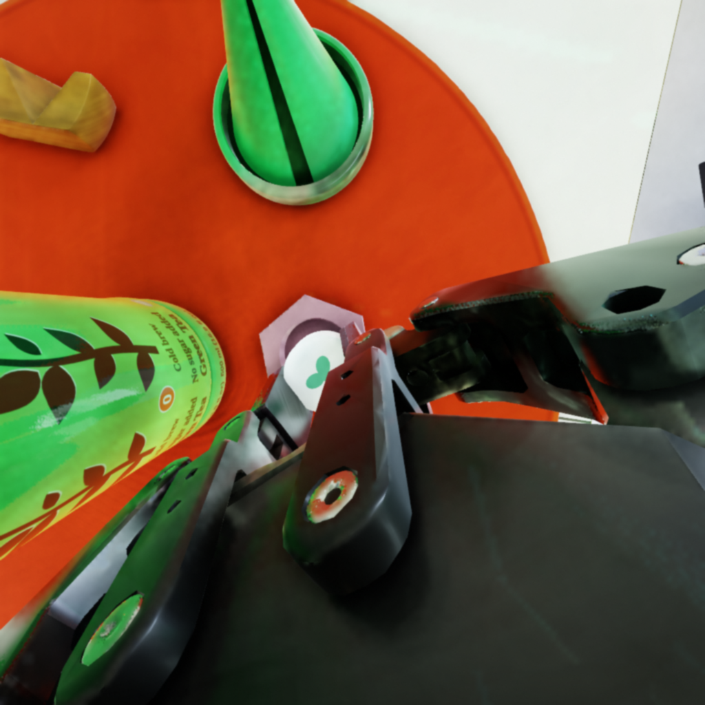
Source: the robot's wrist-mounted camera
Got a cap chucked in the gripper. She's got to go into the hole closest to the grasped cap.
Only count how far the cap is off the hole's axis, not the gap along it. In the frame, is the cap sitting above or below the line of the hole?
Below
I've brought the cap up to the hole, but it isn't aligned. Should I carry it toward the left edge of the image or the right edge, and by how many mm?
The left edge, 5.0 mm
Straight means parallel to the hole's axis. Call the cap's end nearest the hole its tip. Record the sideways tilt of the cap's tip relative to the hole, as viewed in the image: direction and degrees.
Left, 2°
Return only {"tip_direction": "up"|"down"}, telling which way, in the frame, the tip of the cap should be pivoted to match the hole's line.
{"tip_direction": "down"}
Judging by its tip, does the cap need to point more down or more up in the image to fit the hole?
down
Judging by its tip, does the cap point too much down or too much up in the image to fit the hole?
up
